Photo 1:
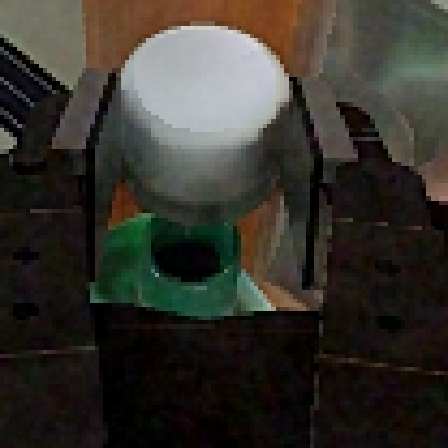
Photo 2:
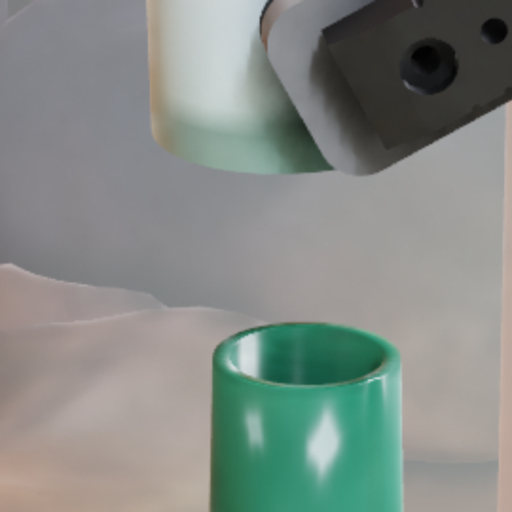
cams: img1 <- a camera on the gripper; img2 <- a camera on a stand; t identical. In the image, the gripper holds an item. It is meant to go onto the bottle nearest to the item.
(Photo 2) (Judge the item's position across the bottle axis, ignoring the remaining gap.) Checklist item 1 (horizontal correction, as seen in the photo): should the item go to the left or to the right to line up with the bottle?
Right
